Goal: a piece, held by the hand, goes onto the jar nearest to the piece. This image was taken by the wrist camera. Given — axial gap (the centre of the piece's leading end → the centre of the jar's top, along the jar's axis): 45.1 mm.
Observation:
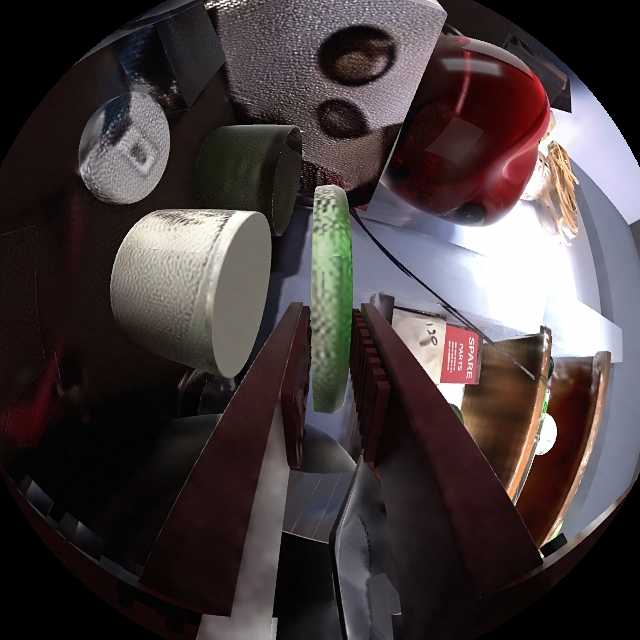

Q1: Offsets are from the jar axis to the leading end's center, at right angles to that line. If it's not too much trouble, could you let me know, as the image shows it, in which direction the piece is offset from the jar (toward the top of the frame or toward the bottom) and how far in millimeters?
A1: Toward the top of the frame, 6 mm

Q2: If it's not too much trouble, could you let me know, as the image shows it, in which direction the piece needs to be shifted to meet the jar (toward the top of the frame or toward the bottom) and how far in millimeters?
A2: Toward the bottom of the frame, 6 mm

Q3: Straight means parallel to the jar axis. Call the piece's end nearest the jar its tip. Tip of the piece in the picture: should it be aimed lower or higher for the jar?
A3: higher

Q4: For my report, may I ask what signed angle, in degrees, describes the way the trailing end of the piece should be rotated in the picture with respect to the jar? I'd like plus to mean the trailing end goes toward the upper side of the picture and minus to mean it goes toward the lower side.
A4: -10°

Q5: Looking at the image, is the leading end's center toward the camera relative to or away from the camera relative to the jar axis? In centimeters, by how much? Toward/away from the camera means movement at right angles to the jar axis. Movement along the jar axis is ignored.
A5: Unclear from this view: probably between 2.9 cm toward and 1.8 cm toward. A closer look or another angle would help.

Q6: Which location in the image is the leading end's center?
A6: (316, 299)

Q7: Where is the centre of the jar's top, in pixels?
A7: (248, 296)

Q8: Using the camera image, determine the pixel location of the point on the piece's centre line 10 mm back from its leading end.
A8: (334, 299)

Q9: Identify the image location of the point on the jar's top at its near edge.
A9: (214, 292)

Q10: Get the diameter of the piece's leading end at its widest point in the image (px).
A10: 225 px

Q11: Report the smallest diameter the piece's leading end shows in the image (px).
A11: 7 px

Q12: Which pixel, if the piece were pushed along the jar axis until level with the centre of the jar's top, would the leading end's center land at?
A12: (238, 284)
